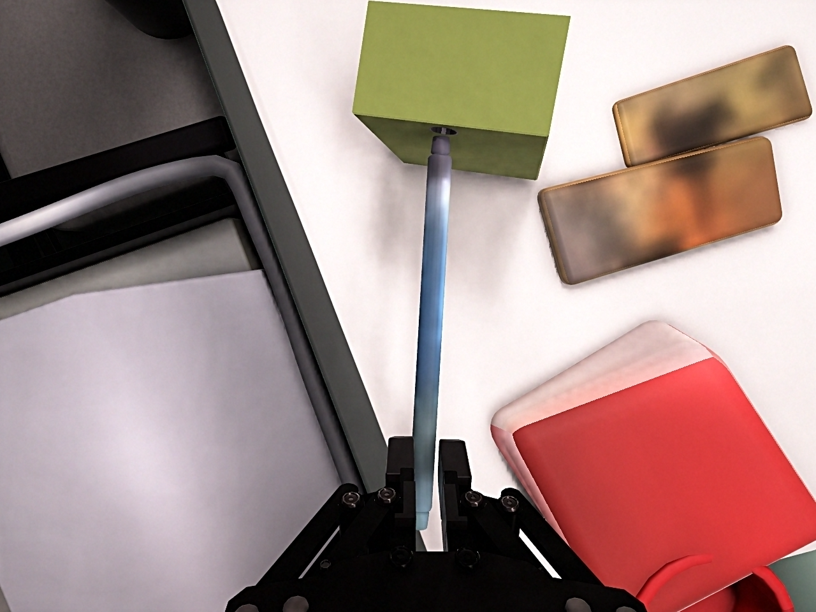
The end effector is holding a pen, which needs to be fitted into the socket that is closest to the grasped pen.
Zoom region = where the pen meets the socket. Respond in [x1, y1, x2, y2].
[360, 110, 490, 240]
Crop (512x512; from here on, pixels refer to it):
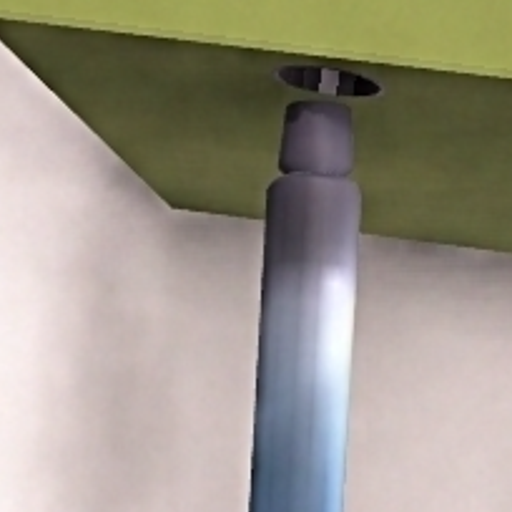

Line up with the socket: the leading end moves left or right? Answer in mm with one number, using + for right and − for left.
1

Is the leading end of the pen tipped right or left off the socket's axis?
left

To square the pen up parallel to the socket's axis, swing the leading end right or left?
right

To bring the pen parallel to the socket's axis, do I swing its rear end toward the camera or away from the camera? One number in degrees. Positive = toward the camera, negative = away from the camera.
-4

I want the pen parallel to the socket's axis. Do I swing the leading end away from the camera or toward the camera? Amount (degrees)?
toward, 4 degrees
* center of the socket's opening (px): (329, 82)
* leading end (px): (318, 109)
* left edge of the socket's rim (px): (277, 73)
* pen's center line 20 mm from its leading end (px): (305, 346)
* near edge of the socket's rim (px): (331, 69)
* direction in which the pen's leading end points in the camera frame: [0.06, -1.00, -0.03]
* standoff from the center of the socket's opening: 2 mm
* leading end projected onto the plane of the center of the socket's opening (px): (323, 81)
